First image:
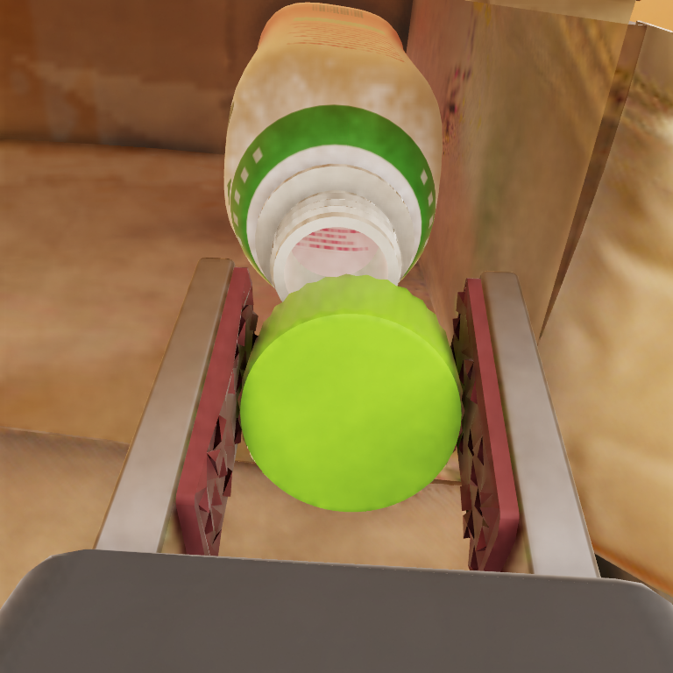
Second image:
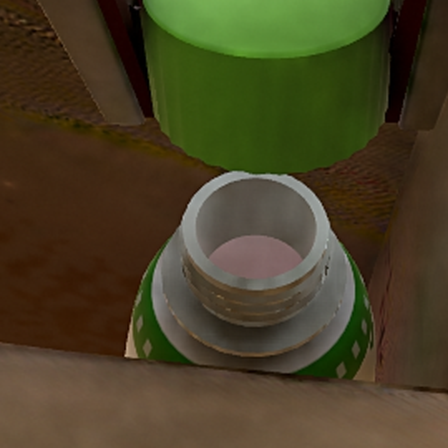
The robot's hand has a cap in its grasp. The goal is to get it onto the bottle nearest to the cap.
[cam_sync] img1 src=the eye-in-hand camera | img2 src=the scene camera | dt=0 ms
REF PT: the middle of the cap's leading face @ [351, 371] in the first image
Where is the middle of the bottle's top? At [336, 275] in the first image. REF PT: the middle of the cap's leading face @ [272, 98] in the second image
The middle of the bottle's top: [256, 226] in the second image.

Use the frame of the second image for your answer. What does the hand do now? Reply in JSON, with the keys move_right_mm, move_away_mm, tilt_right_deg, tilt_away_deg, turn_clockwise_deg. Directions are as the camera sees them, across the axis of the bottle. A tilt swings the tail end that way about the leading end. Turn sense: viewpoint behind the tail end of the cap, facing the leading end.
{"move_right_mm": -1.8, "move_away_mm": 0.1, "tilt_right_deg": 3, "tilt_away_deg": -12, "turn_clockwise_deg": 0}

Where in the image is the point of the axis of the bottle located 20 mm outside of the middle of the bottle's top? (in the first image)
[338, 329]

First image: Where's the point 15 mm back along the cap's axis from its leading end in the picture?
[350, 415]

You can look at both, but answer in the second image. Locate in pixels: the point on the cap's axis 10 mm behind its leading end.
[270, 33]

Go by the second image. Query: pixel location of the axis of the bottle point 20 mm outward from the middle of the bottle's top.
[258, 154]

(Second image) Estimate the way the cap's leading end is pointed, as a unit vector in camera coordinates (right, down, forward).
[-0.08, 0.67, 0.74]

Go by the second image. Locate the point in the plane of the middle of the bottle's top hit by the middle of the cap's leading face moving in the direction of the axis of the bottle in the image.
[267, 227]

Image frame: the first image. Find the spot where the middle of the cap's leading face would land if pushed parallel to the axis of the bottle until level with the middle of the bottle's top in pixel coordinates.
[345, 276]
